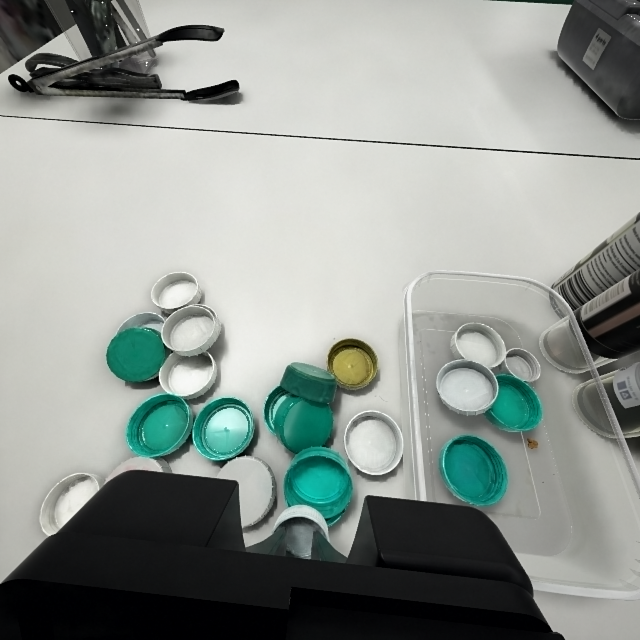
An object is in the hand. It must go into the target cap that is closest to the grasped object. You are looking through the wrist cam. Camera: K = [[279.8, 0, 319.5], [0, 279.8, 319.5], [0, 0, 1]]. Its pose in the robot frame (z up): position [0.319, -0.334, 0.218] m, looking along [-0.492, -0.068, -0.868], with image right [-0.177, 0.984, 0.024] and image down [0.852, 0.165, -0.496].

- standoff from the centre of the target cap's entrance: 27 mm
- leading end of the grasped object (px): [301, 529]
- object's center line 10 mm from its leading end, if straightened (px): [298, 548]
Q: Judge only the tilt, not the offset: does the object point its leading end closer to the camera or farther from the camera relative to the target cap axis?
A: farther
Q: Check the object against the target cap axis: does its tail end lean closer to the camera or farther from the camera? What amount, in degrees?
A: 8 deg closer
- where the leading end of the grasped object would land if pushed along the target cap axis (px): [307, 490]
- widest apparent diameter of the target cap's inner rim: 66 px
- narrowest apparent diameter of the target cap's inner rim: 61 px
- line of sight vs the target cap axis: 38 deg
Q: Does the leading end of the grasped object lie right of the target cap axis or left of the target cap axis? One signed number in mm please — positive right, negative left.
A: -6
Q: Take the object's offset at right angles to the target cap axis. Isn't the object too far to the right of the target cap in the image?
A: No
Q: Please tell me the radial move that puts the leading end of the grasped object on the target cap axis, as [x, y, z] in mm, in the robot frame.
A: [-2.2, 5.9, 1.4]
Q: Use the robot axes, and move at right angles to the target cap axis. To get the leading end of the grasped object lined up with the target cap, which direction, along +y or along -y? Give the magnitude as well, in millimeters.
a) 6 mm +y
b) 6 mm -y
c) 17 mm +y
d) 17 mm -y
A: a
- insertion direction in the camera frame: [0.06, -0.11, 0.99]
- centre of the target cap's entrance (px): [317, 487]
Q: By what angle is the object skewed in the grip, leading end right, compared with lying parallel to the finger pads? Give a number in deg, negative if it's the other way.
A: 2
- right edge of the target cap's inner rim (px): [351, 492]
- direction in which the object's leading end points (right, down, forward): [0.04, 0.02, 1.00]
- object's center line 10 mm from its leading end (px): [299, 545]
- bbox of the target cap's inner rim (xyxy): [285, 456, 350, 518]
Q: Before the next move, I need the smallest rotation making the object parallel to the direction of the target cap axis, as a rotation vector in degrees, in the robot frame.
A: [0, 8, 0]
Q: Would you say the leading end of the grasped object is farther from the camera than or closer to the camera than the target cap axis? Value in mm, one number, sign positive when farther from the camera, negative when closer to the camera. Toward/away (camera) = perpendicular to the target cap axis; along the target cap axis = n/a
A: 2
